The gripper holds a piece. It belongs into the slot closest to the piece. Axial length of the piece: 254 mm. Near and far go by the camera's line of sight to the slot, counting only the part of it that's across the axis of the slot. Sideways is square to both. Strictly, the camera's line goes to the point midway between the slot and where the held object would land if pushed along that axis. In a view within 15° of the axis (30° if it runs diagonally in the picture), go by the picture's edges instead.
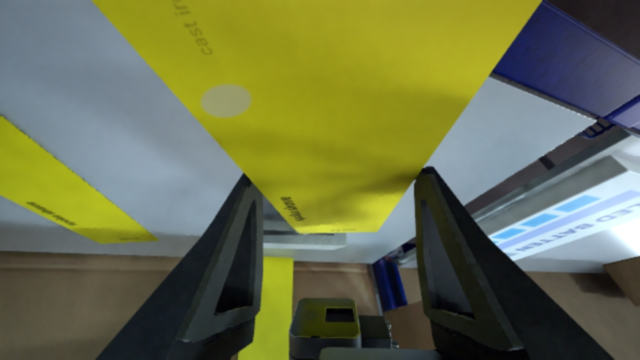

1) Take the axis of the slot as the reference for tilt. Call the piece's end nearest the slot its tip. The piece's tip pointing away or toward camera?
away
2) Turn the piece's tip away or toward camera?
toward
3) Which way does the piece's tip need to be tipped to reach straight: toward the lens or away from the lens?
Toward the lens, by 20°.
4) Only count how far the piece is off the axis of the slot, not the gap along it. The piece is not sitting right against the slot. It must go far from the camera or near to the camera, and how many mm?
Near to the camera, by 28.0 mm.
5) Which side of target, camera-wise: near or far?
Far.
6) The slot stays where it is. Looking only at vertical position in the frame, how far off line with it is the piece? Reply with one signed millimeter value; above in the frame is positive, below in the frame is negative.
-17.9 mm
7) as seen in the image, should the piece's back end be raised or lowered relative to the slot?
it should be lowered.
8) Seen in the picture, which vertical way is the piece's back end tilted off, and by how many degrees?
Up, 12°
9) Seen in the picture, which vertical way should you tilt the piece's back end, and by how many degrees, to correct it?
Down, 12°
